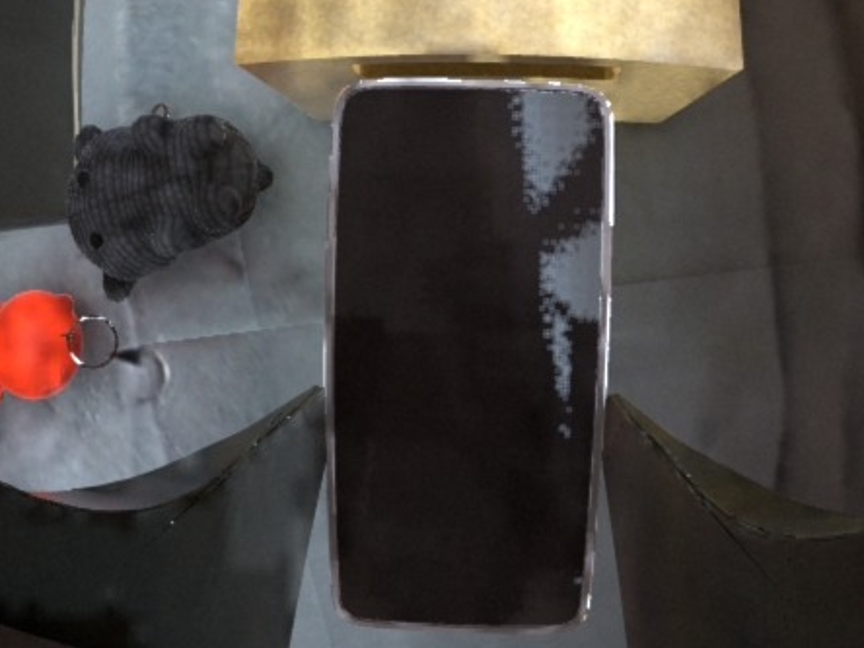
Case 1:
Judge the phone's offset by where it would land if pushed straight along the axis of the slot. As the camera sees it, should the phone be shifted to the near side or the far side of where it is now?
the far side

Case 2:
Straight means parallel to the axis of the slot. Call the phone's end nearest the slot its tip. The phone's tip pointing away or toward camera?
away

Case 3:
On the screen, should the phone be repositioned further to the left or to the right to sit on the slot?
It should be repositioned further to the right.

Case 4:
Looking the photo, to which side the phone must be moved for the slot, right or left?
Right

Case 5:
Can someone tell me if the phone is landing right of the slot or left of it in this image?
It's landing left of it.
